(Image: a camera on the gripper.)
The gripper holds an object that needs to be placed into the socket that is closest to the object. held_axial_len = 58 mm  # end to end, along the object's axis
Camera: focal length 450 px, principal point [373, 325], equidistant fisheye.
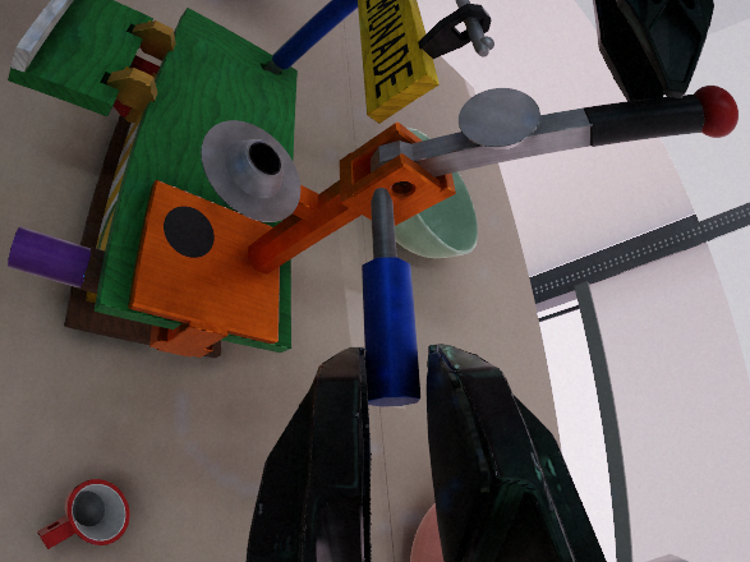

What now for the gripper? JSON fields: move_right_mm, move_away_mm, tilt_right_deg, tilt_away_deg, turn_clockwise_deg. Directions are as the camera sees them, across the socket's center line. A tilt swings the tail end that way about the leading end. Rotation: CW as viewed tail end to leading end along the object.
{"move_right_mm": 6.3, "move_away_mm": 9.3, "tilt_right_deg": 1, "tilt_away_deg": 0, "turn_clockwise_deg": 0}
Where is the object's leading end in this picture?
[380, 191]
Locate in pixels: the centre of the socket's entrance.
[402, 189]
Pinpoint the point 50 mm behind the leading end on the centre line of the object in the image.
[391, 366]
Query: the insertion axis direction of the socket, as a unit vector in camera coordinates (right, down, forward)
[-0.06, -0.94, 0.34]
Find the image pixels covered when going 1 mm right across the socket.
3.3
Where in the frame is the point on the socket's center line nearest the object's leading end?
[404, 207]
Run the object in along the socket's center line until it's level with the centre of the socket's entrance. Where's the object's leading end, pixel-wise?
[379, 172]
